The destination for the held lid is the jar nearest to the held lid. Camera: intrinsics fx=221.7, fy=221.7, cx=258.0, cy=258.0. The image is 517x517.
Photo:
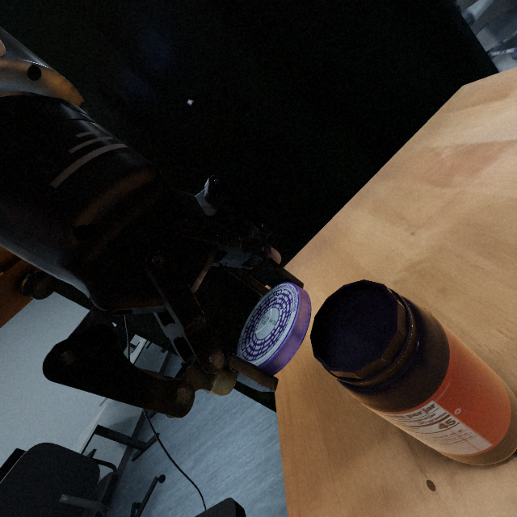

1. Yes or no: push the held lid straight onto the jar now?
No. Shift the held lid 30 mm up in the image and 32 mm towards the camera. Then push it straight on.
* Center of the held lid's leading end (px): (276, 328)
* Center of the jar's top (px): (347, 321)
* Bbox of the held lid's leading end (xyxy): [246, 287, 311, 379]
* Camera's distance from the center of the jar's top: 14.7 cm
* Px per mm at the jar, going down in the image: 1.7
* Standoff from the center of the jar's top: 19 mm
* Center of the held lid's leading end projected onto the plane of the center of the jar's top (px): (295, 341)
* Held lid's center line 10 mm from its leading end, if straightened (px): (265, 321)
